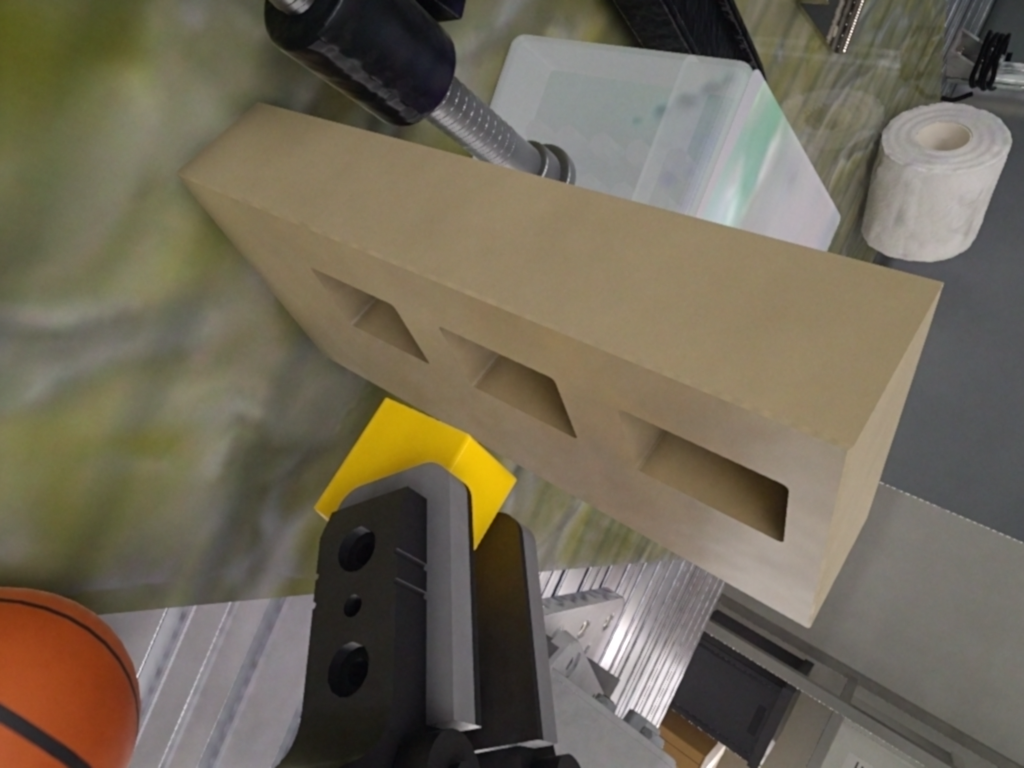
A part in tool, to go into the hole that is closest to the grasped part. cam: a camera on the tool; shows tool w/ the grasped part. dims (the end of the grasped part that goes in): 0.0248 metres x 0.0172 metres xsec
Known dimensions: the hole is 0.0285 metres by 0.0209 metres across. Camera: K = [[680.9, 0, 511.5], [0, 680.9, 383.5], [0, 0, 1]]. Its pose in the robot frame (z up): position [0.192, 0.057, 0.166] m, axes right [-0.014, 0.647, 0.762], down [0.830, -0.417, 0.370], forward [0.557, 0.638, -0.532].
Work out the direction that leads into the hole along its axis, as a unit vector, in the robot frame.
[-0.44, 0.90, 0.00]

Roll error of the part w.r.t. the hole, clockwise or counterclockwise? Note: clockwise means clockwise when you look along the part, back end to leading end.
Counterclockwise

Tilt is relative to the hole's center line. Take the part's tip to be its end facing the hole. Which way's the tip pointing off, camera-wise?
Toward the camera.

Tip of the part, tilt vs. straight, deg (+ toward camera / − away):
4.1°

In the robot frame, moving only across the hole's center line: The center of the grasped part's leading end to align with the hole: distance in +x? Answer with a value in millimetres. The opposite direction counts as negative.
2

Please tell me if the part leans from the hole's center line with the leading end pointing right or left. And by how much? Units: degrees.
Left, 5.6°

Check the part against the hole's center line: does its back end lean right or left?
Right

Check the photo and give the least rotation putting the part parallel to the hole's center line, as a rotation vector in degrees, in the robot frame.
[2, 1, -7]

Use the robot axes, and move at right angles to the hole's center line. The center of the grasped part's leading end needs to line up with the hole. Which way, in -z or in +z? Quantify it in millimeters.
+z, 1 mm

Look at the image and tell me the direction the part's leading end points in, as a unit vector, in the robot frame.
[-0.54, 0.84, -0.04]

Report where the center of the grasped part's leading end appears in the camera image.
(450, 437)

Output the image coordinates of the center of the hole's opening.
(508, 382)

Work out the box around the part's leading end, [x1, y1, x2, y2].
[383, 396, 519, 479]

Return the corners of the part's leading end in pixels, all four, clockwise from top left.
(383, 396), (472, 436), (519, 479), (433, 438)

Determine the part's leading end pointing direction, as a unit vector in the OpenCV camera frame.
[0.52, -0.81, 0.26]

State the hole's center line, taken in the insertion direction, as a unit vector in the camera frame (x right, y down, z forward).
[0.59, -0.74, 0.33]

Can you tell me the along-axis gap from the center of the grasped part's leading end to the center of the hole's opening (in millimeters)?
16 mm

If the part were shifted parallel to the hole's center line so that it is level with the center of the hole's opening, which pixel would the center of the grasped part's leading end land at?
(500, 375)
